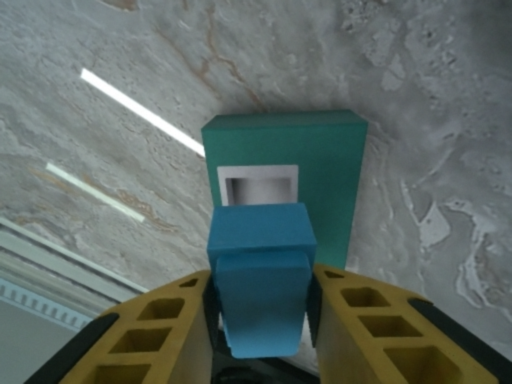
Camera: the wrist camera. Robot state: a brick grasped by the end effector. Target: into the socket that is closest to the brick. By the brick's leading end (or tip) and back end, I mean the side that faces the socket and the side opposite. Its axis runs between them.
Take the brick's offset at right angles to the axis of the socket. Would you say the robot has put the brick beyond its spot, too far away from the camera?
No

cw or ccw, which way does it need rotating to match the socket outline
ccw

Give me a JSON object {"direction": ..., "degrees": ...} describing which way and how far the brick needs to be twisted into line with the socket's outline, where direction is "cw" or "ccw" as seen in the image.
{"direction": "ccw", "degrees": 2}

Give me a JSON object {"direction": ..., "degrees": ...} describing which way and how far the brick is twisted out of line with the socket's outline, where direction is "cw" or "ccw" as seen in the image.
{"direction": "cw", "degrees": 2}

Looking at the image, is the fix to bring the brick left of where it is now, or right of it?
The fix is to bring it left.

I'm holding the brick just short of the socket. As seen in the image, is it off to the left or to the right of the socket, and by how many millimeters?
To the right, 1.7 mm

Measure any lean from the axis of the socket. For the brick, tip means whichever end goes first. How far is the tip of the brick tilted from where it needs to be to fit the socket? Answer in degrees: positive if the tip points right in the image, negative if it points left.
-7°

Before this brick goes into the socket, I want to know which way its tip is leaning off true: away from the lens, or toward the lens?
Toward the lens

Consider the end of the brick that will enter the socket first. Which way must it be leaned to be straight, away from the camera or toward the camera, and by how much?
Away from the camera, 7°

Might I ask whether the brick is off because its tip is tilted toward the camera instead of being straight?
Yes
